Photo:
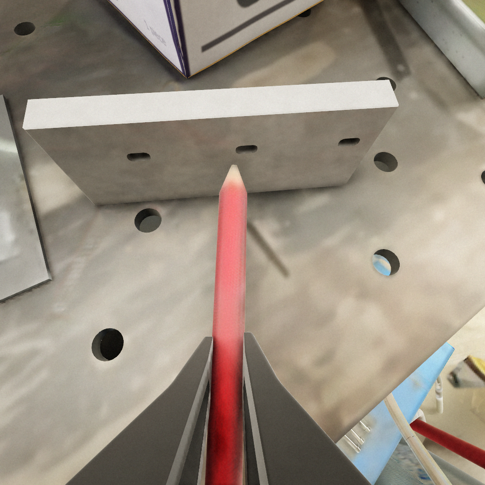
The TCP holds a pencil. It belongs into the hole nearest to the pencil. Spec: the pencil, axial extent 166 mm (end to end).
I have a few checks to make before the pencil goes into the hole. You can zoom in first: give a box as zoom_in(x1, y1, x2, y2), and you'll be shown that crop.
zoom_in(180, 110, 310, 240)
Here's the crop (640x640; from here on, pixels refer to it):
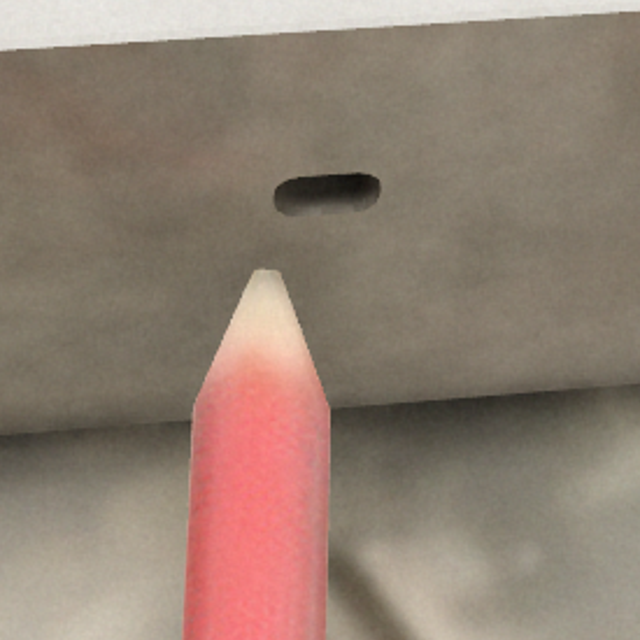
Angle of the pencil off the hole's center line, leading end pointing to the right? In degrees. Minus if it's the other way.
8
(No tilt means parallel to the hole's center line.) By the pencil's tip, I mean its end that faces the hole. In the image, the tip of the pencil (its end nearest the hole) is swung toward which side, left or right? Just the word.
right
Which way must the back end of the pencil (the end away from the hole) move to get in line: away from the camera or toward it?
Toward it
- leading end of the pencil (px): [266, 273]
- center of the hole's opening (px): [327, 195]
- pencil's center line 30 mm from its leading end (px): [257, 561]
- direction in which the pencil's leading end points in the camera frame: [0.02, -0.95, 0.31]
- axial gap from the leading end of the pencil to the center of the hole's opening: 8 mm
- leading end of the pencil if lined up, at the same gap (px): [337, 266]
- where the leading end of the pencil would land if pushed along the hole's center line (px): [258, 202]
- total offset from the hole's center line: 7 mm
